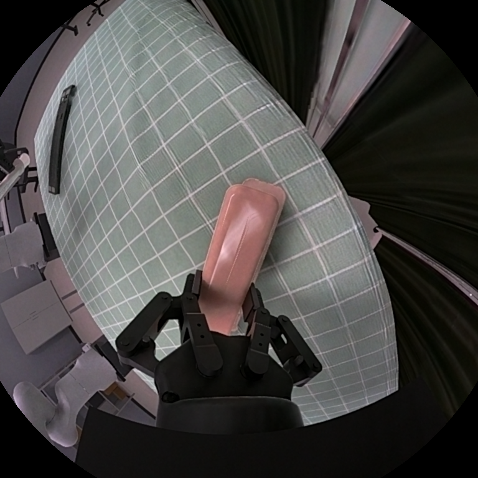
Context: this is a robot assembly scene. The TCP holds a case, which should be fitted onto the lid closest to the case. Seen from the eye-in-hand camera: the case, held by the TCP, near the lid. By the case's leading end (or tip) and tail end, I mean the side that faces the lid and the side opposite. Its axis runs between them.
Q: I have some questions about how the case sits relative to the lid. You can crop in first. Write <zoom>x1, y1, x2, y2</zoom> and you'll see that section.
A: <zoom>100, 110, 380, 390</zoom>
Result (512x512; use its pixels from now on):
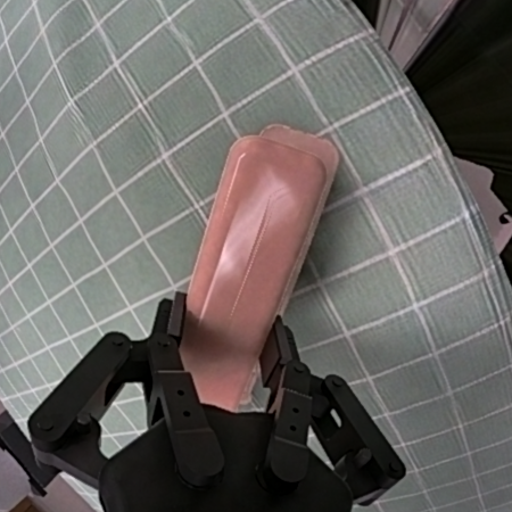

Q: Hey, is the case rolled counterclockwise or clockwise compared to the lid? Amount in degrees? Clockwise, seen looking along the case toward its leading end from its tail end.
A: 1 degree clockwise

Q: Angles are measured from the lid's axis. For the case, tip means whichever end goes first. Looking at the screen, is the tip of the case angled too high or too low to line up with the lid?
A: Too high
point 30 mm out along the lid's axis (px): (239, 309)
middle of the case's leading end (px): (223, 317)
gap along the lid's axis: 34.9 mm

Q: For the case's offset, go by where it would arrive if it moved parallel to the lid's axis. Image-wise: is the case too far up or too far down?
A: Too far down

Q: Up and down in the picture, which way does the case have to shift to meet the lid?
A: Up
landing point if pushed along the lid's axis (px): (242, 292)

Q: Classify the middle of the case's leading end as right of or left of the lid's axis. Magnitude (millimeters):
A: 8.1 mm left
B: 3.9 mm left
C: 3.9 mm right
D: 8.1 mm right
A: A

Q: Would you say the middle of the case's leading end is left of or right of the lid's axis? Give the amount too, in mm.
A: 8.1 mm left
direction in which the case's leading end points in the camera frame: [-0.12, -0.31, 0.94]

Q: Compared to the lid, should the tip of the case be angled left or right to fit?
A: Right.

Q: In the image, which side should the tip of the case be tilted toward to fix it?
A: Right
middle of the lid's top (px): (254, 288)
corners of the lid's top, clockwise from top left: (263, 118), (348, 146), (247, 406), (189, 380)
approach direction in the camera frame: [0.27, -0.25, 0.93]
